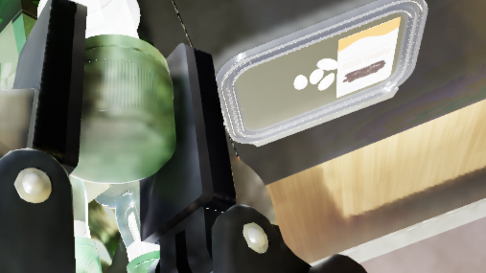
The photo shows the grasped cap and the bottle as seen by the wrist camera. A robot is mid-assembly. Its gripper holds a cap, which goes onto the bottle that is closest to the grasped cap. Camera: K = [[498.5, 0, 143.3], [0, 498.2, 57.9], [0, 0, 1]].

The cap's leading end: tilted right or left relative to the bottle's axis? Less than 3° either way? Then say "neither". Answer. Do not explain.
right

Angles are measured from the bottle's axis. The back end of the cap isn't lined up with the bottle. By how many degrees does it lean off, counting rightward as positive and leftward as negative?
-12°

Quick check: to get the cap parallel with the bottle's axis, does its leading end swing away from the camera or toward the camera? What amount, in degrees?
toward, 3°

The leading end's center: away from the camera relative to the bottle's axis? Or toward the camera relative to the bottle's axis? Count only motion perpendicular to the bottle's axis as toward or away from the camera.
away
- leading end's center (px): (112, 75)
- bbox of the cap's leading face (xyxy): [54, 33, 168, 111]
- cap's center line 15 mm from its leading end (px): (111, 130)
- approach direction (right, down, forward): [-0.24, -0.71, 0.66]
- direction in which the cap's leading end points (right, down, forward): [-0.03, -0.71, 0.70]
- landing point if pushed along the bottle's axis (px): (107, 58)
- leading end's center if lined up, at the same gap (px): (102, 71)
